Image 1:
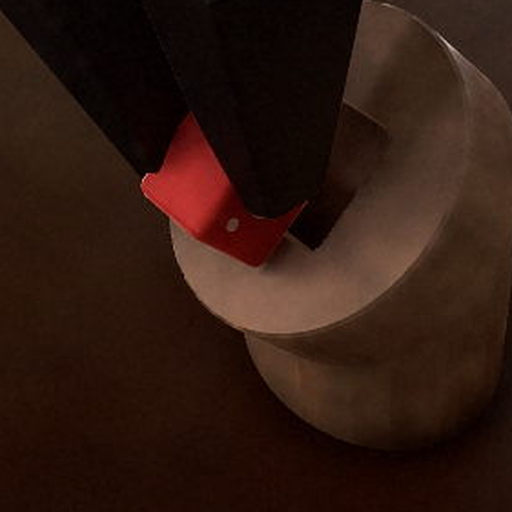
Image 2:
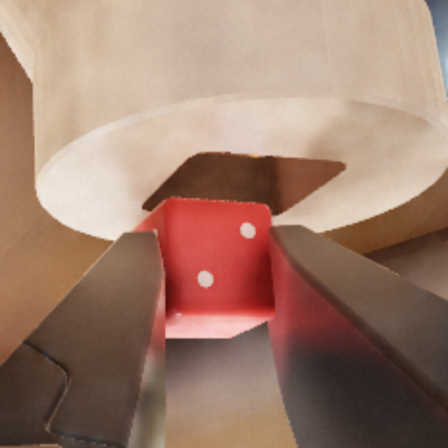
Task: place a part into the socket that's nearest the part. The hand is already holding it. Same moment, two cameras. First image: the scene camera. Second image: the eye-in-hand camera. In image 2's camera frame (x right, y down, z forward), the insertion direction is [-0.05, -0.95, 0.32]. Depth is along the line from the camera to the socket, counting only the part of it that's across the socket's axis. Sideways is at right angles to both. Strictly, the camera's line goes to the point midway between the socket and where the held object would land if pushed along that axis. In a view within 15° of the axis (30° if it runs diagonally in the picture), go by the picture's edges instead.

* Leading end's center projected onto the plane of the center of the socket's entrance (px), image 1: [264, 206]
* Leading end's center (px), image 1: [261, 204]
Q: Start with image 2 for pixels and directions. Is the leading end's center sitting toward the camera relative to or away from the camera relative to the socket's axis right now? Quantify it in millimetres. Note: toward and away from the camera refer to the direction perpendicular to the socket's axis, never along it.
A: Away, 6.3 mm
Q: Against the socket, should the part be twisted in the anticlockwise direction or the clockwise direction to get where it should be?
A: anticlockwise
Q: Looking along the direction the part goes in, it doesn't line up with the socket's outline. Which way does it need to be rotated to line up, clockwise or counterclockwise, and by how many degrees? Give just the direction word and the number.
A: counterclockwise 2
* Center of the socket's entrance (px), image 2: [239, 188]
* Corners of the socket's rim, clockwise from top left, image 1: [304, 72], [397, 132], [312, 258], [225, 191]
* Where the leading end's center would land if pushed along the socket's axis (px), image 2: [195, 210]
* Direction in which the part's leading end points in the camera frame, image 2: [-0.05, -0.95, 0.31]
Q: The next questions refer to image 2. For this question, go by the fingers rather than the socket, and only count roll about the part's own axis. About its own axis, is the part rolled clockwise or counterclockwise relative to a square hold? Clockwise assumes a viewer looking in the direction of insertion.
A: Clockwise
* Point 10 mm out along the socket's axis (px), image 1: [263, 134]
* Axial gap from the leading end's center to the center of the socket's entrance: 0.7 mm
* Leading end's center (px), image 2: [196, 215]
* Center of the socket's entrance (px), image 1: [308, 163]
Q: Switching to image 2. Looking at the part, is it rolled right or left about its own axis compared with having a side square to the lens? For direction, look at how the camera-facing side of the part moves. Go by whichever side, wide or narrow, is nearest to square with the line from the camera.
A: Right
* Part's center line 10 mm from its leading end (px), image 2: [203, 294]
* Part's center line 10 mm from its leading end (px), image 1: [214, 177]
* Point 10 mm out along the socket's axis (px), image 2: [248, 271]
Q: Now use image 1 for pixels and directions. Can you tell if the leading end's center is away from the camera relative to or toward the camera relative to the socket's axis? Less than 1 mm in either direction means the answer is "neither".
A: Away
